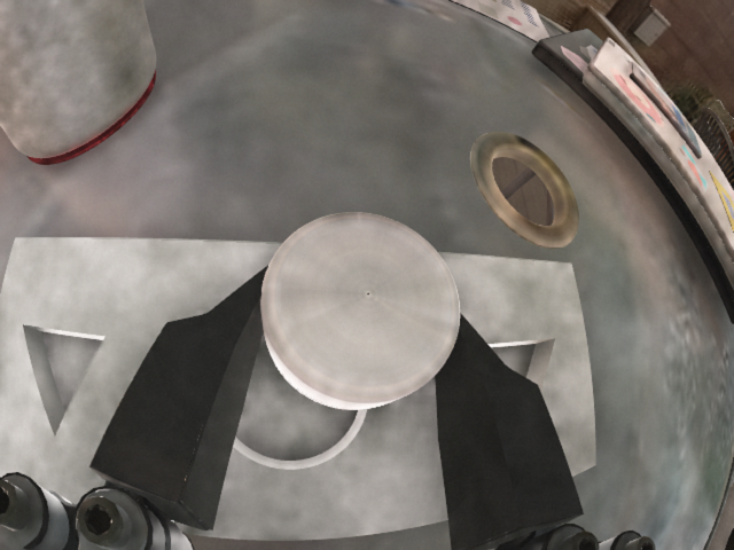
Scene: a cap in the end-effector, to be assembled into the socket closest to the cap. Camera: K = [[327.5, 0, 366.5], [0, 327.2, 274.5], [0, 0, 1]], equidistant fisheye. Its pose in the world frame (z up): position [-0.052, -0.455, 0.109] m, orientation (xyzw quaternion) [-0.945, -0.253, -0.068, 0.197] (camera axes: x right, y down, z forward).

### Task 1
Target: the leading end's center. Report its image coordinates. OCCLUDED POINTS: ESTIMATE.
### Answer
(352, 322)

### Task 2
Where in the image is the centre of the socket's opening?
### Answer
(288, 389)

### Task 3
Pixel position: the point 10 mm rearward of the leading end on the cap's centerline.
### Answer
(359, 308)

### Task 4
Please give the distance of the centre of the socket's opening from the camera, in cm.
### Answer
8.8 cm

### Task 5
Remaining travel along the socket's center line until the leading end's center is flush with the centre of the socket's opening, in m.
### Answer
Can't tell exactly from nearly end-on: about 0.0020 to 0.0130 m. A look from the side would help.

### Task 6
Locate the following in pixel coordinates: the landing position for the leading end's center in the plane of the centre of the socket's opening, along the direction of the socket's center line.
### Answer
(345, 329)

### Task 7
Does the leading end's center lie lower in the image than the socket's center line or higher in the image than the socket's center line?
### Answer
higher

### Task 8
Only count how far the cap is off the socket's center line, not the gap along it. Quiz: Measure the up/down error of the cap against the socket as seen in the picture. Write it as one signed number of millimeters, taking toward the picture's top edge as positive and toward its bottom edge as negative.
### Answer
+16.9 mm

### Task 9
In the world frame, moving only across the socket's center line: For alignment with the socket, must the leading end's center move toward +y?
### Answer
no

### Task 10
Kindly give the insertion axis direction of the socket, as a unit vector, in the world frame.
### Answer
[0.00, 0.00, -1.00]

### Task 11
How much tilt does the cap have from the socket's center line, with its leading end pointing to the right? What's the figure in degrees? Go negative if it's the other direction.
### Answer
1.1

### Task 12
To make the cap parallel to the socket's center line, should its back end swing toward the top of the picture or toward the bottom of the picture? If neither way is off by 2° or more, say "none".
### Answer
down

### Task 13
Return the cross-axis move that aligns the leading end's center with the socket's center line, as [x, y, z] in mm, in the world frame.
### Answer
[-5.4, -21.9, 0.0]

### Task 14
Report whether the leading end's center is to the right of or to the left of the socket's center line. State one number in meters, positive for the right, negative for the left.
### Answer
0.0149
